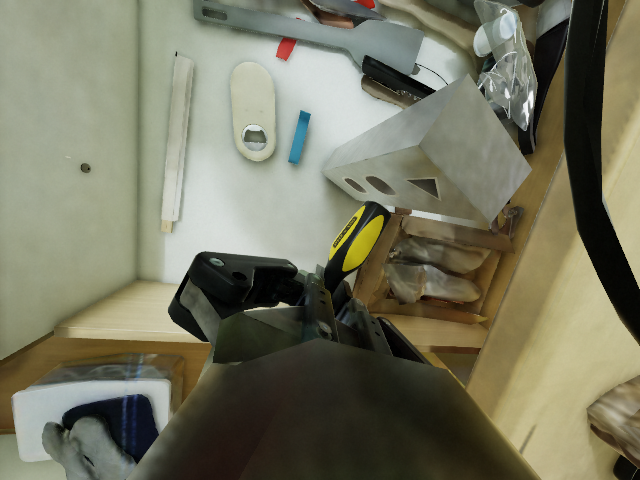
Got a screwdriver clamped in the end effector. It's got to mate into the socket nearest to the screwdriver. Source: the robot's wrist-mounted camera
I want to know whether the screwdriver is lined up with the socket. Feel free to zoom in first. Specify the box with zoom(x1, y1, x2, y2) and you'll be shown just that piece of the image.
zoom(300, 140, 450, 290)
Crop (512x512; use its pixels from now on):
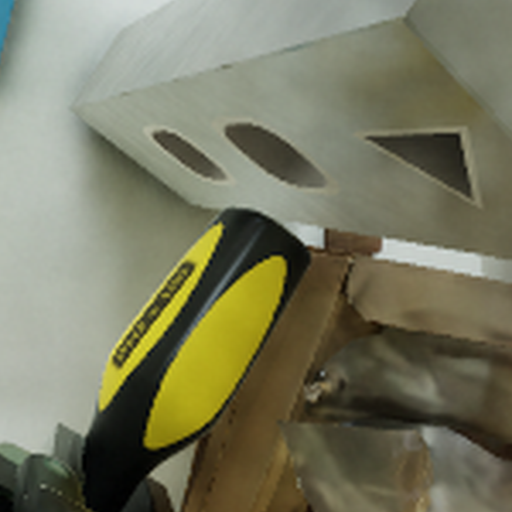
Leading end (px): (273, 224)
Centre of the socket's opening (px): (273, 156)
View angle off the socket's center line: 73°
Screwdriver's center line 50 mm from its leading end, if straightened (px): (151, 399)
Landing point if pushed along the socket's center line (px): (317, 161)
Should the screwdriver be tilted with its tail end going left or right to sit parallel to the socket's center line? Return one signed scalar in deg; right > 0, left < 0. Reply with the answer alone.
-1
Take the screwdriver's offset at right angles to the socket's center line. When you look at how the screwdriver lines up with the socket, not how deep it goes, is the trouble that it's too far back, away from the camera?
No
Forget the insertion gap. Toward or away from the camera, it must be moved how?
Away from the camera
